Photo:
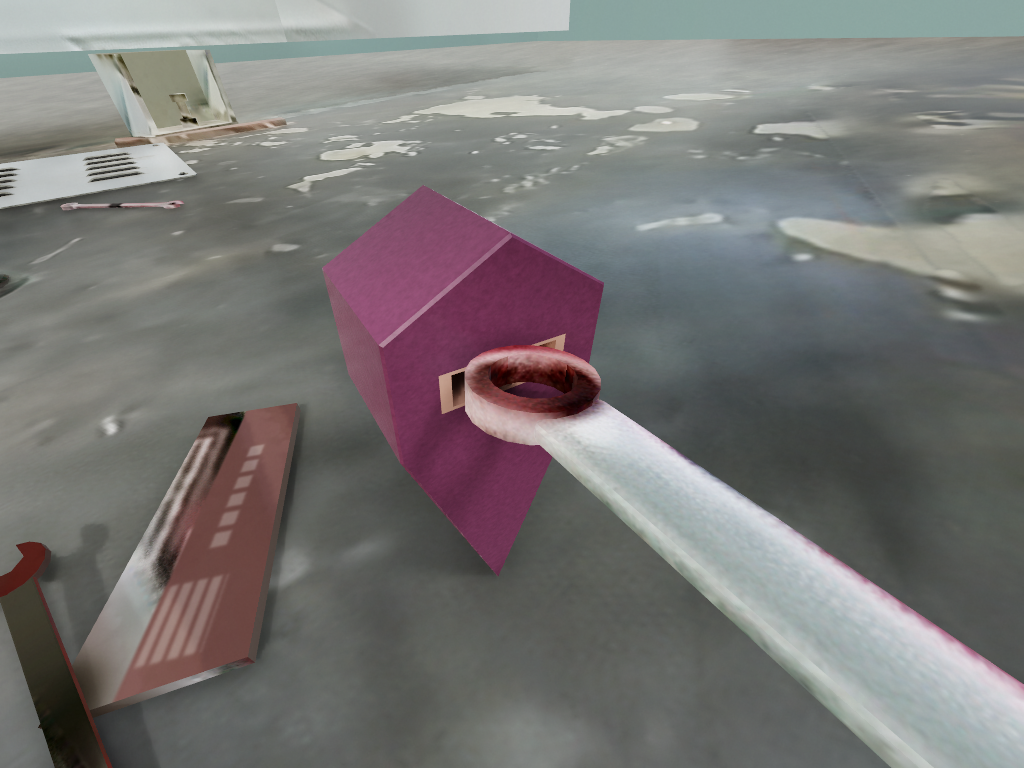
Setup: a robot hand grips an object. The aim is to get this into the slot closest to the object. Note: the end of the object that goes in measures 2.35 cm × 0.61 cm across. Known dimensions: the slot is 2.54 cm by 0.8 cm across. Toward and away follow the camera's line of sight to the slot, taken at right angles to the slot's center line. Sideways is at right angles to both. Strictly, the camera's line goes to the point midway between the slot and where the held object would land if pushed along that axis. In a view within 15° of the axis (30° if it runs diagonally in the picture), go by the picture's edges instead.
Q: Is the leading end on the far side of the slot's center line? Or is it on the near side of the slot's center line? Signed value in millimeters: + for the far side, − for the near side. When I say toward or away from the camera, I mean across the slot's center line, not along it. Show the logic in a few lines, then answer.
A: Leading end at (495, 361), slot at (506, 372)
Gap along the axis ≈ 1.6 mm
Pushed straight in, it lands at (491, 357)
Its miss has a component of 20.7 px to the near side
Scale that way ≈ 3.35 px/mm
Offset = 20.7 / 3.35 = 6.2 mm
Final answer: -6.2
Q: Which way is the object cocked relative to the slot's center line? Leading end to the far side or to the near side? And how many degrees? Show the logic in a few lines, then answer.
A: If it were straight, the object would be seen about 46° from end-on
It's seen about 42° from end-on
Its tail end leans 46 - 42 = 4° to the near side, so its leading end points to the far side
Final answer: 4° to the far side
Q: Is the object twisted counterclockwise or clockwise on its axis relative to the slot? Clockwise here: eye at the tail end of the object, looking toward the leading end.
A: clockwise
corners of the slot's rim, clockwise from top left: (451, 375), (556, 339), (552, 369), (453, 406)
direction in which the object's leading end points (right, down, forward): [-0.56, -0.45, 0.70]
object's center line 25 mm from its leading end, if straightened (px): (579, 441)
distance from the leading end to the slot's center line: 6.2 mm
